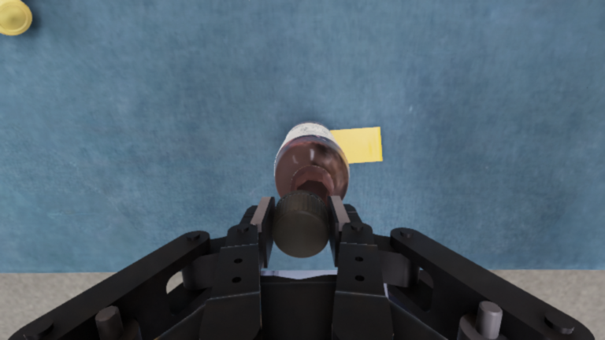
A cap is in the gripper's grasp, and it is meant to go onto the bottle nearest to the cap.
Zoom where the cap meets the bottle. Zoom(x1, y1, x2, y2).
zoom(250, 160, 350, 260)
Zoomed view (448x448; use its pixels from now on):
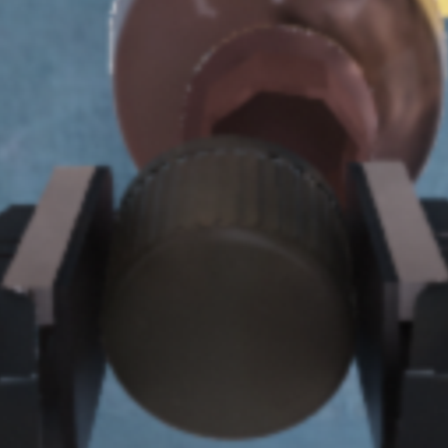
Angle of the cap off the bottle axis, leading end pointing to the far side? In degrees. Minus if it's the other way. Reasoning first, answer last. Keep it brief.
Leading end at (231, 242)
10 mm back along its center line: (230, 290)
If it were straight, that would be at (229, 276)
The difference has a component of 14.4 px to the far side
At about 7.83 px/mm, that's 14.4 / 7.83 = 1.8 mm
Its back end leans asin(1.8 / 10) = 10° that way, so its leading end points to the near side
=> -10
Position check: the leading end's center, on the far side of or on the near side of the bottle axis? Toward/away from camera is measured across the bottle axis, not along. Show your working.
Leading end at (231, 242), bottle at (280, 164)
Gap along the axis ≈ 19.2 mm
Pushed straight on, it lands at (233, 187)
Its miss has a component of 22.5 px to the far side
Scale that way ≈ 6.73 px/mm
Offset = 22.5 / 6.73 = 3.3 mm
=> far side
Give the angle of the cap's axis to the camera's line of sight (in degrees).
34
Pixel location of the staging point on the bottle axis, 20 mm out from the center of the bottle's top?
(284, 219)
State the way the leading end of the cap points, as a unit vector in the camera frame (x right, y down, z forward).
[0.01, -0.42, 0.91]
